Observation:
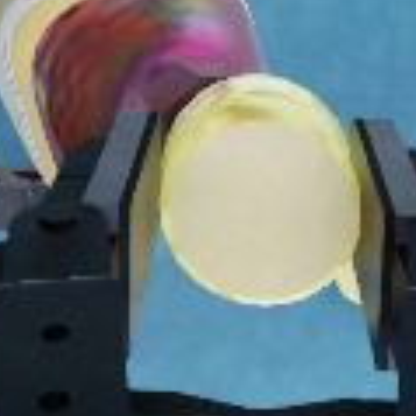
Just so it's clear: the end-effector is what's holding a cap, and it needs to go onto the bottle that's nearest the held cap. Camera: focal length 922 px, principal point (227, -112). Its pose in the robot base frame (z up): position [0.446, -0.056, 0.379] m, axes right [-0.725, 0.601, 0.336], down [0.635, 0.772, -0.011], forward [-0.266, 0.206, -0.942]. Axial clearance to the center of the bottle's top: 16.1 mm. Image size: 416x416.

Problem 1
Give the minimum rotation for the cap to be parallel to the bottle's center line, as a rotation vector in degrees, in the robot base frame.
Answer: [-13, -16, 0]
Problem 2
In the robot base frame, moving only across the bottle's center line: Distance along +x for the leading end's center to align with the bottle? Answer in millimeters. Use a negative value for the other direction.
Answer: 0.6
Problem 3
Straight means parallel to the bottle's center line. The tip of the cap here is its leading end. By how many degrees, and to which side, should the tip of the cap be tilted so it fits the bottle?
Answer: 21° to the left
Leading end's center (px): (256, 166)
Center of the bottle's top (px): (222, 144)
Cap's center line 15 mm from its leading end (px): (257, 193)
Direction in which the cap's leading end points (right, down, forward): [0.02, 0.01, 1.00]
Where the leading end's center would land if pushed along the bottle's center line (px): (225, 143)
